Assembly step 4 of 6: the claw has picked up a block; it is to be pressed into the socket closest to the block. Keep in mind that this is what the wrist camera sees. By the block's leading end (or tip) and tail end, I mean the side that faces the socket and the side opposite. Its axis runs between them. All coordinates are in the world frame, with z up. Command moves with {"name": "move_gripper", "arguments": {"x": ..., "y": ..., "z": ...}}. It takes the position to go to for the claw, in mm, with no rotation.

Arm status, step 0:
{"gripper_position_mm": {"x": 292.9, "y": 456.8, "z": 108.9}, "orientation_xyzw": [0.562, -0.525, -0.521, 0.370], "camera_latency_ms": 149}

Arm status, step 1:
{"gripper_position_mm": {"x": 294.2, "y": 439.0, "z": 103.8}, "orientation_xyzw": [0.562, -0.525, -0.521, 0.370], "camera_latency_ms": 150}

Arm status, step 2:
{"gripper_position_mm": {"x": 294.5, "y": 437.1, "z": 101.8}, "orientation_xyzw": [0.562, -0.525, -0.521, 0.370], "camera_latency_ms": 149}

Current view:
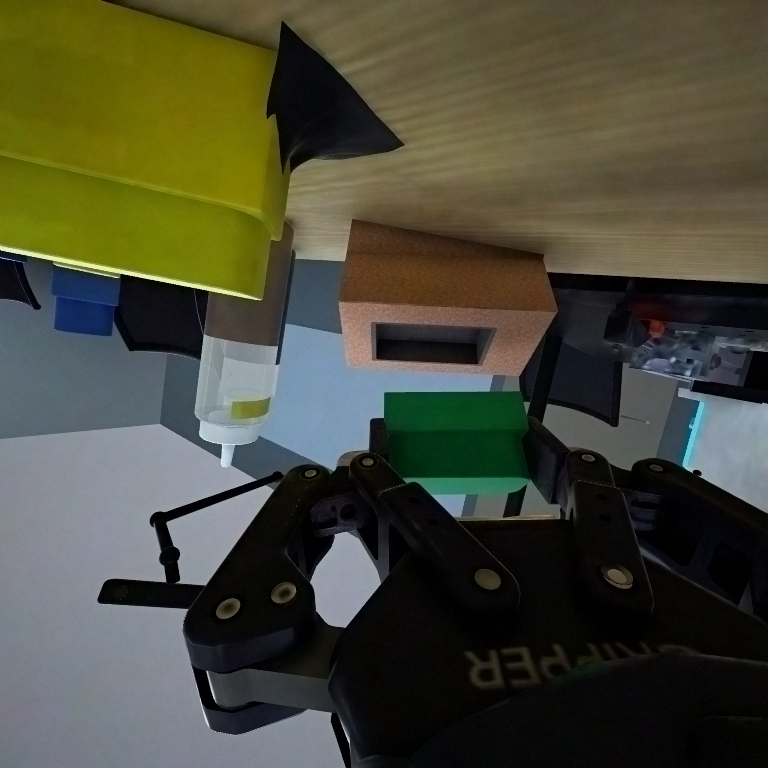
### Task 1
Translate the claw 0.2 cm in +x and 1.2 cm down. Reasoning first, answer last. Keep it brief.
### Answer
Now at {"x": 294.5, "y": 437.1, "z": 101.8}
Move by {"x": 2.0, "y": 0.0, "z": -12.0}
x: 294.5 + 2.0 = 296.5
y: 437.1 + 0.0 = 437.1
z: 101.8 - 12.0 = 89.8
So: {"name": "move_gripper", "arguments": {"x": 296.5, "y": 437.1, "z": 89.8}}
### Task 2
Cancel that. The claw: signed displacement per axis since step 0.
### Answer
{"x": 1.6, "y": -19.7, "z": -7.1}
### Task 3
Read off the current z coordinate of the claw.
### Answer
101.8
